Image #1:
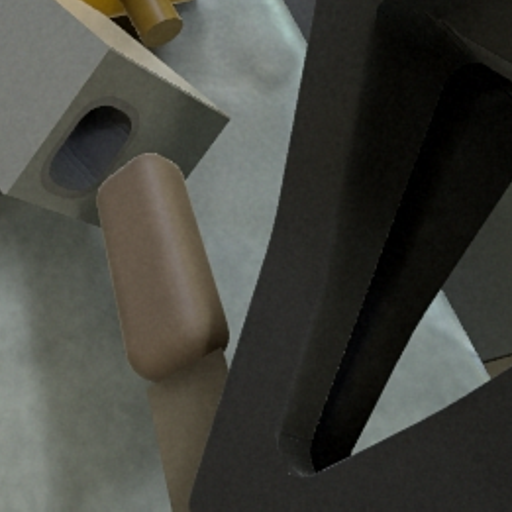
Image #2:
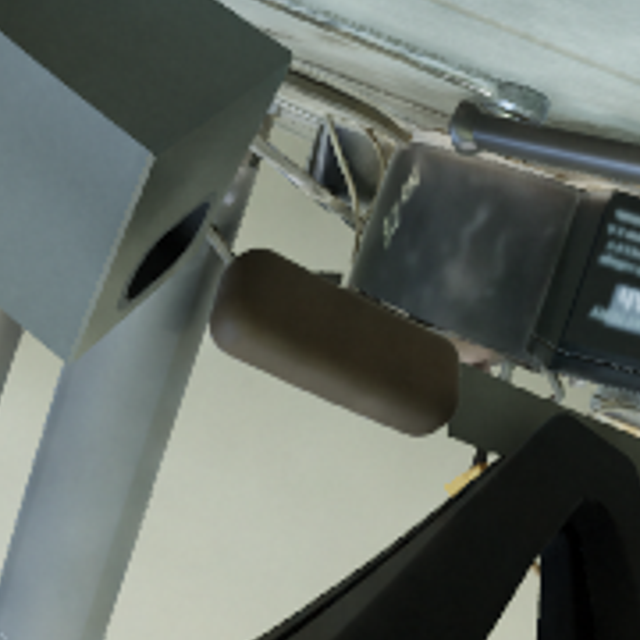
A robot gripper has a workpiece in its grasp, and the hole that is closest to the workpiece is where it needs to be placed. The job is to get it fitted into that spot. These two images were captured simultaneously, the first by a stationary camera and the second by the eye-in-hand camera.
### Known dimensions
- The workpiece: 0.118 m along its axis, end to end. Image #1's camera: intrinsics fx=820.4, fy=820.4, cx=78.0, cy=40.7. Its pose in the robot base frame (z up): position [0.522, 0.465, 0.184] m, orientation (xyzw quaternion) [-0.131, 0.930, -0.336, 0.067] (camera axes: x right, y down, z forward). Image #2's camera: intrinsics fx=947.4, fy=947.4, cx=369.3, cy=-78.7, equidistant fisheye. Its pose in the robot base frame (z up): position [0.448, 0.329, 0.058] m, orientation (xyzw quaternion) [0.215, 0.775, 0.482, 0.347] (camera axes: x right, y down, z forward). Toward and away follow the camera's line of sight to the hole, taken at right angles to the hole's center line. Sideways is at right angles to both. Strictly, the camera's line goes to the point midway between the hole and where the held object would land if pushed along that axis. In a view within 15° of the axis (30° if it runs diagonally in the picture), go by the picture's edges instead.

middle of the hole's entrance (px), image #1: (91, 148)
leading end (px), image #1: (135, 172)
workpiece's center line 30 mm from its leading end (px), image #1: (178, 348)
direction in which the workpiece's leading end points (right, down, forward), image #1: [-0.14, -0.65, 0.75]
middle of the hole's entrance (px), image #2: (168, 250)
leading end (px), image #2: (221, 287)
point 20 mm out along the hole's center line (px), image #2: (302, 348)
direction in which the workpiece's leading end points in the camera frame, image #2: [-0.83, -0.53, -0.18]
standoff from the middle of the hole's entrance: 8.4 mm
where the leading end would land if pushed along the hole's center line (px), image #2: (165, 245)
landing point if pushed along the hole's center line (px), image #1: (107, 143)
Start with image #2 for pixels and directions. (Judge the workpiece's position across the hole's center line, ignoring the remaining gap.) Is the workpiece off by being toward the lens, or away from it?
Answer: Toward the lens, 3.2 mm.
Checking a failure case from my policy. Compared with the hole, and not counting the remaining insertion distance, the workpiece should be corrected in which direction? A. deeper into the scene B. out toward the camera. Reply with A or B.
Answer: A
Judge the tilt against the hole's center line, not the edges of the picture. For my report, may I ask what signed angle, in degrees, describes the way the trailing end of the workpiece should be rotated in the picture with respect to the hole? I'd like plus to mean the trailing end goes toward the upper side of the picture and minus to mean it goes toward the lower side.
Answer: -9°
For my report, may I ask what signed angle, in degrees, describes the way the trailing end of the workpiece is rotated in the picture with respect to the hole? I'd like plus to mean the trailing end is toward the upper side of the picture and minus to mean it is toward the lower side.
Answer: +9°
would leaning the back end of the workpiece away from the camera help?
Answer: no
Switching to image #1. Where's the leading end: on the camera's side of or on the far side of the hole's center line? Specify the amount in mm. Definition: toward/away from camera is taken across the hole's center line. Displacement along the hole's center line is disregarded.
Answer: far side, 1.9 mm
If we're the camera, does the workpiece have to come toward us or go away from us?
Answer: toward us
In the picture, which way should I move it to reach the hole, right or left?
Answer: left
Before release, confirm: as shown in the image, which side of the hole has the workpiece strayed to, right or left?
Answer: Right
